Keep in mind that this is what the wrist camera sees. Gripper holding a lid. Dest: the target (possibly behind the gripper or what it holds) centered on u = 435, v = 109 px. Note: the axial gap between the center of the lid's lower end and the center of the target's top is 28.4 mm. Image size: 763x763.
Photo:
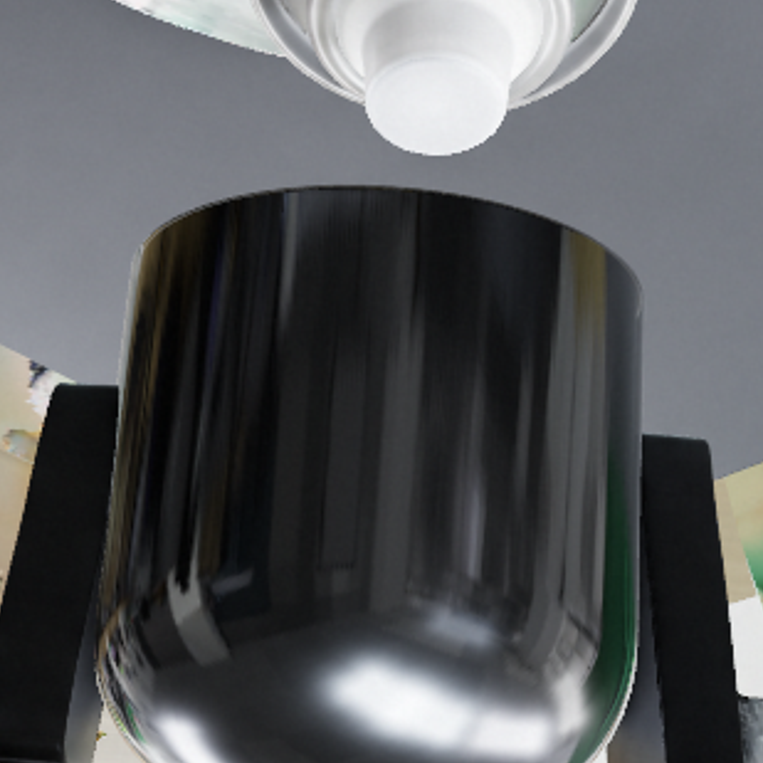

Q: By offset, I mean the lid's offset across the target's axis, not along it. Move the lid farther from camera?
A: Yes

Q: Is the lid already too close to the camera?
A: Yes

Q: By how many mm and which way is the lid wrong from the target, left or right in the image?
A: 4 mm left

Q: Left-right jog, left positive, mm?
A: -4 mm

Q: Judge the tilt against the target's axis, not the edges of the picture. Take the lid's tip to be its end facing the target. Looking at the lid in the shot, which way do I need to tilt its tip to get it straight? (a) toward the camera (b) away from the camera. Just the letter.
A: b

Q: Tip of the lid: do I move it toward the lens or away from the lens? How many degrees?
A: Away from the lens, 15°
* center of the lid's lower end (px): [386, 299]
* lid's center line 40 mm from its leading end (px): [357, 690]
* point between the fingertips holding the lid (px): [373, 432]
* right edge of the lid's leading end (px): [640, 315]
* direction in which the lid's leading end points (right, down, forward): [0.07, -0.94, 0.32]
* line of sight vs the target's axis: 45 degrees
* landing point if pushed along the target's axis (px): [399, 103]
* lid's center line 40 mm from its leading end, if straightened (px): [362, 661]
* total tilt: 15 degrees
